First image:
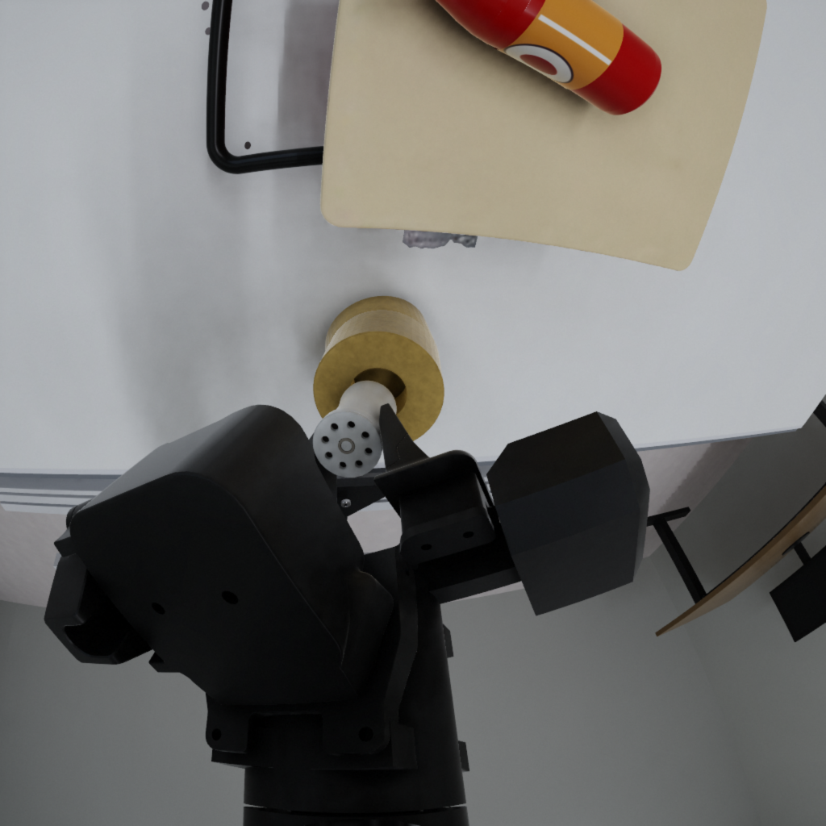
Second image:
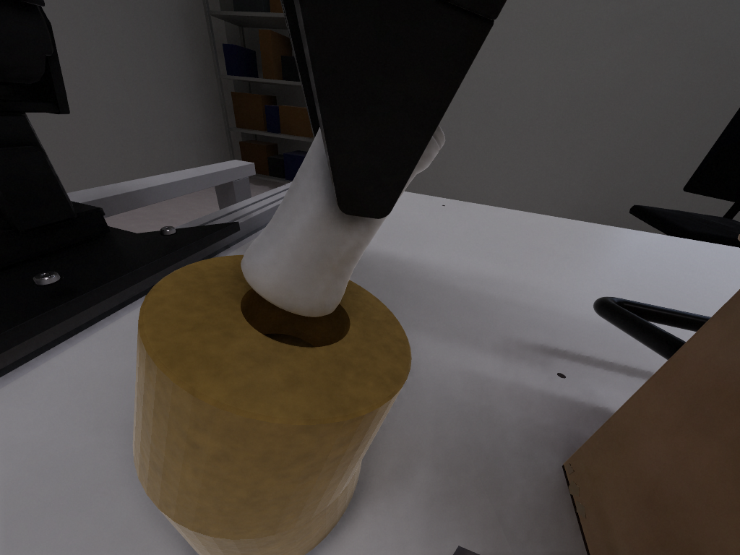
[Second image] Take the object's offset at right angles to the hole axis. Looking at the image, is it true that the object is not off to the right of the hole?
Yes

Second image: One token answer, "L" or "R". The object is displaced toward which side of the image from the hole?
L

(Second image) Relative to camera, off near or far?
Far

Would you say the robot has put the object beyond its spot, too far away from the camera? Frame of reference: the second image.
Yes

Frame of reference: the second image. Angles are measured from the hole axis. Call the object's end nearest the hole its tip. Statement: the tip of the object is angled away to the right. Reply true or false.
false
